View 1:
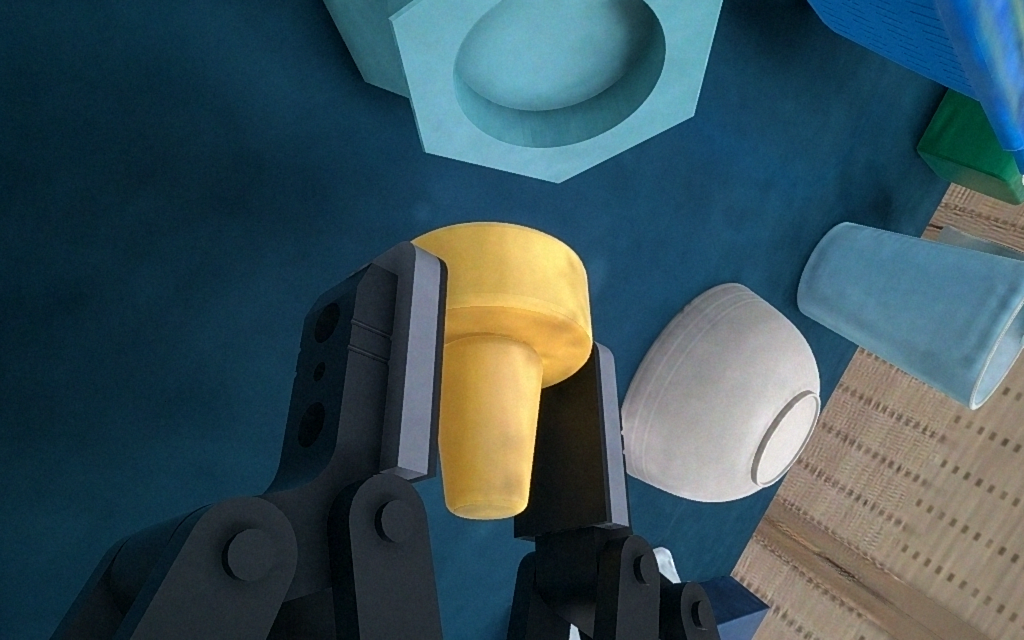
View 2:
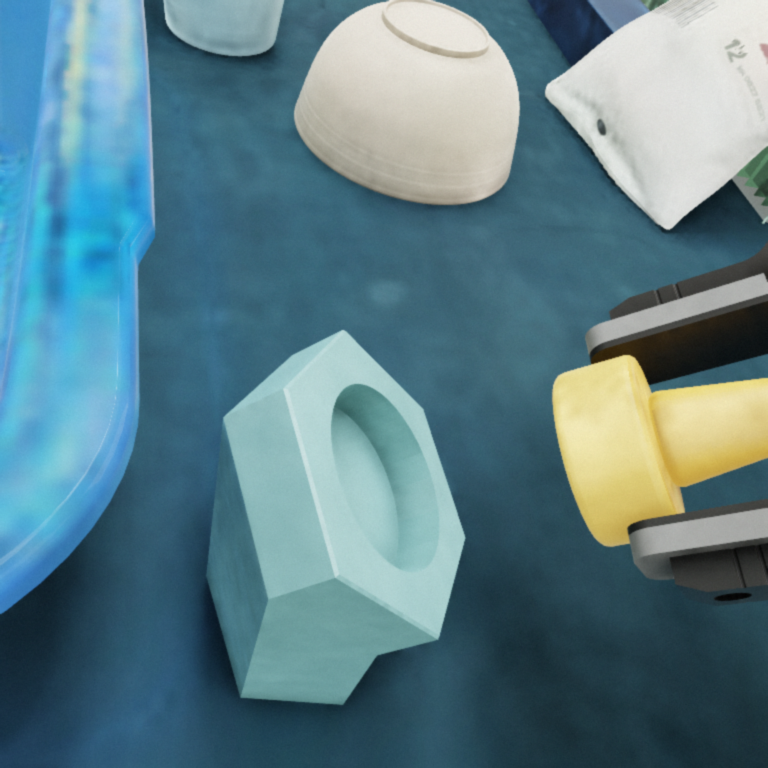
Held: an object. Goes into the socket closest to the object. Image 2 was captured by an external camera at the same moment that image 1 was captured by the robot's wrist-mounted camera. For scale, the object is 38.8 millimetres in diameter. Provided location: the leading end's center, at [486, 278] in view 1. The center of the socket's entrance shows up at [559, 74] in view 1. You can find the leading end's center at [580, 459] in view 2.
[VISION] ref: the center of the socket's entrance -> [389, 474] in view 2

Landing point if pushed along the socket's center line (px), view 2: [446, 505]
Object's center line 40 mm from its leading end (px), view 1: [486, 481]

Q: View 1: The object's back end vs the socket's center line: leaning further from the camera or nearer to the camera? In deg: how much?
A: Nearer, 3°

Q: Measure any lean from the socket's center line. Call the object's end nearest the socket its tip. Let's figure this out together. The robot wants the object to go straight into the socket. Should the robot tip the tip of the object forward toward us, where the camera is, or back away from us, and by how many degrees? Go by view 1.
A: Forward toward us, 3 degrees.
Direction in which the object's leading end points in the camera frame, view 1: [-0.02, -0.87, 0.49]

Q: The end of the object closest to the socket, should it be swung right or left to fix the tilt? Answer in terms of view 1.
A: It should be swung left.

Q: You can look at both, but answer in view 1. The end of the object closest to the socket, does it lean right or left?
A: It leans right.

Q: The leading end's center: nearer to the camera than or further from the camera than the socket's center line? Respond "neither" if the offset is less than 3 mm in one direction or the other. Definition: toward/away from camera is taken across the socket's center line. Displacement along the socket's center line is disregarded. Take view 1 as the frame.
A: Further

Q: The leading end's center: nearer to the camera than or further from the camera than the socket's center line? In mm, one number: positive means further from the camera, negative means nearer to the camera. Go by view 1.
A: 15.4
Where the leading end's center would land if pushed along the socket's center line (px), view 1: [470, 144]
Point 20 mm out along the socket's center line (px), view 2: [472, 442]
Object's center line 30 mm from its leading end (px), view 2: [726, 425]
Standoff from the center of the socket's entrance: 34.1 mm

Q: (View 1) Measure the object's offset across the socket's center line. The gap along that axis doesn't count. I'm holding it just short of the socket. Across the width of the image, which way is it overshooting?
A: To the left.
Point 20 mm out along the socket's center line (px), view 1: [575, 153]
